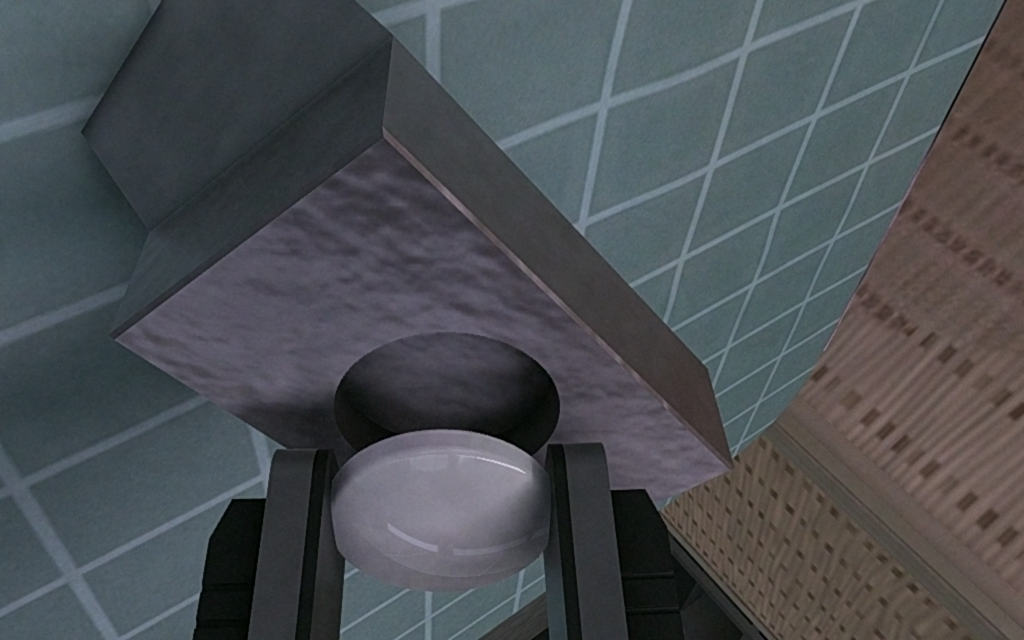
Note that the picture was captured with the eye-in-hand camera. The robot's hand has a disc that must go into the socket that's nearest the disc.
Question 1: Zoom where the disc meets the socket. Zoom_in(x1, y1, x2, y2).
zoom_in(330, 180, 720, 570)
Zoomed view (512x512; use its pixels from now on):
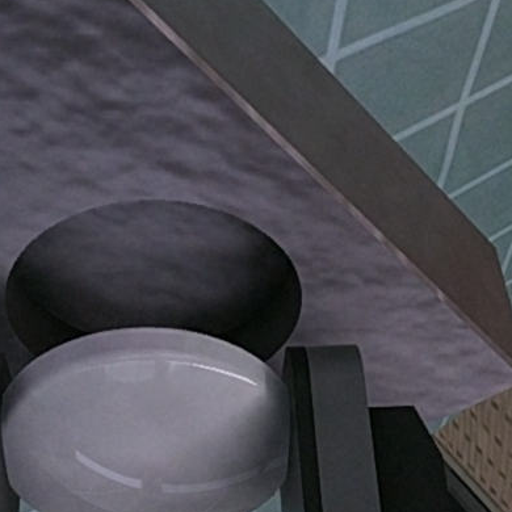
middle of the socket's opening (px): x=154, y=305
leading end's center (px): x=148, y=390
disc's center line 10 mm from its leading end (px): x=147, y=471
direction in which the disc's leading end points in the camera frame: [-0.04, -0.64, 0.77]
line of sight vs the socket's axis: 49°
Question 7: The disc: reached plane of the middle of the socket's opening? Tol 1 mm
no
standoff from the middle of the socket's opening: 6 mm
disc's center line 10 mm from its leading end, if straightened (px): x=147, y=475
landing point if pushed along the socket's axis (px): x=149, y=341
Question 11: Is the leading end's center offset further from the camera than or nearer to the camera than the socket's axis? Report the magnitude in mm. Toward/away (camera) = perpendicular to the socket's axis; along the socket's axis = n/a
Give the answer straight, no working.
further, 6 mm
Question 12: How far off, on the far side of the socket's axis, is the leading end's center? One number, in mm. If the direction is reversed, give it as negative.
6
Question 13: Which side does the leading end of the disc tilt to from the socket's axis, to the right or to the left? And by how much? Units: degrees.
0°
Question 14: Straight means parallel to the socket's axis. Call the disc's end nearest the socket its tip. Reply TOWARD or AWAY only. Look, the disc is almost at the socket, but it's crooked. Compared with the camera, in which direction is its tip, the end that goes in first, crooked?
AWAY
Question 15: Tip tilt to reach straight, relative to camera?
4° toward the camera.
